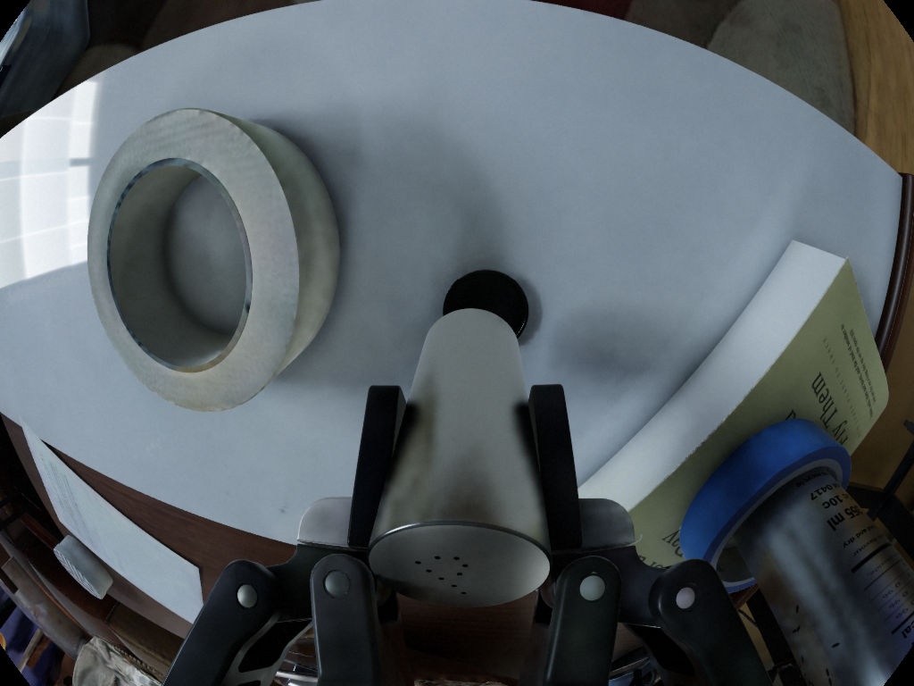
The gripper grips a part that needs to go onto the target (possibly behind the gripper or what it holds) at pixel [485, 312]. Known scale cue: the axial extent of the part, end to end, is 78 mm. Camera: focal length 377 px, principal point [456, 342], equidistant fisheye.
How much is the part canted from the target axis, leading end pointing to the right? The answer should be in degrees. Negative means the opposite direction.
1
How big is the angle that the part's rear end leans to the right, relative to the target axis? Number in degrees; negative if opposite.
-1
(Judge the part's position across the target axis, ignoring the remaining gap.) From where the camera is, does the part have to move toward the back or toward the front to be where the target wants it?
front
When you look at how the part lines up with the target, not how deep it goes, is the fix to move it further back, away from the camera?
No
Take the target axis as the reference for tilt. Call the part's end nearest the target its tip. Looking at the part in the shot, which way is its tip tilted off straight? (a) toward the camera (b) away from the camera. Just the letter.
a
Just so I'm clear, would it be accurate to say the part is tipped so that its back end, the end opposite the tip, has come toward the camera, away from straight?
No
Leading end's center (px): [471, 352]
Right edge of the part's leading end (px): [519, 352]
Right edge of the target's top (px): [529, 311]
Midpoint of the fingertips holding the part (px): [466, 404]
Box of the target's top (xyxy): [442, 269, 528, 352]
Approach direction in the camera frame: [0.05, -0.35, 0.93]
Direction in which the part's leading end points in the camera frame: [0.06, -0.46, 0.89]
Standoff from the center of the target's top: 22.5 mm
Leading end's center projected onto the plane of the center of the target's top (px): [471, 330]
